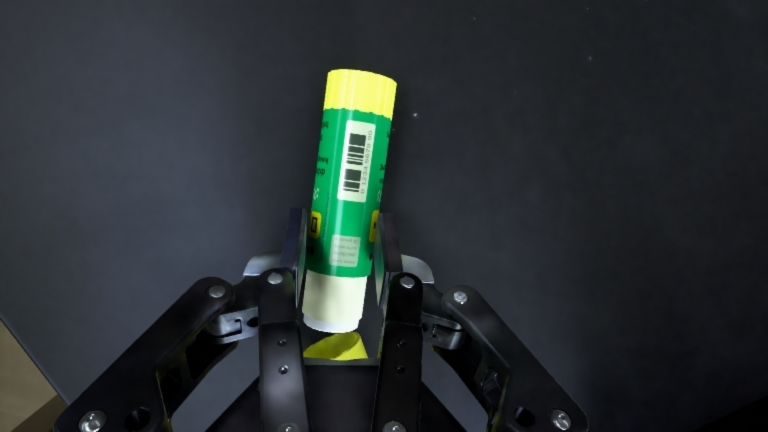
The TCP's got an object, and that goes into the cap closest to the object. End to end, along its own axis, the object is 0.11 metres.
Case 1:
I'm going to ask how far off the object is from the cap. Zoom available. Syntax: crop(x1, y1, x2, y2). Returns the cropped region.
crop(150, 120, 450, 420)
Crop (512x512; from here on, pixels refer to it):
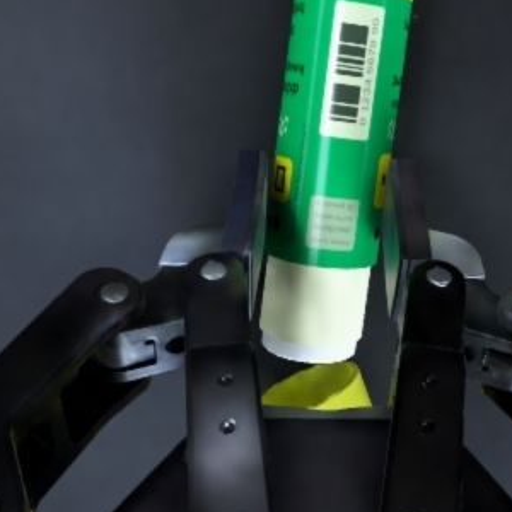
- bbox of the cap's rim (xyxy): [257, 363, 352, 415]
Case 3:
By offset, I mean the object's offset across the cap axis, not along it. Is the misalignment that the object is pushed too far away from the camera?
No
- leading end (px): (308, 347)
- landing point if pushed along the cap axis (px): (323, 387)
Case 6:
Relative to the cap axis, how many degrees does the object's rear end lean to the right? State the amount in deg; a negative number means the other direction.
27
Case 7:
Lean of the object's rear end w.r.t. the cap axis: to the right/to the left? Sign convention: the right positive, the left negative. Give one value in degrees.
27
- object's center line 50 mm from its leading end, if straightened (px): (241, 170)
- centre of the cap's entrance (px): (305, 388)
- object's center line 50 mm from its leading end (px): (332, 161)
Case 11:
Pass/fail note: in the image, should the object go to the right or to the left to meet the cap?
To the left
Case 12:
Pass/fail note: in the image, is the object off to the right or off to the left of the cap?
Off to the right
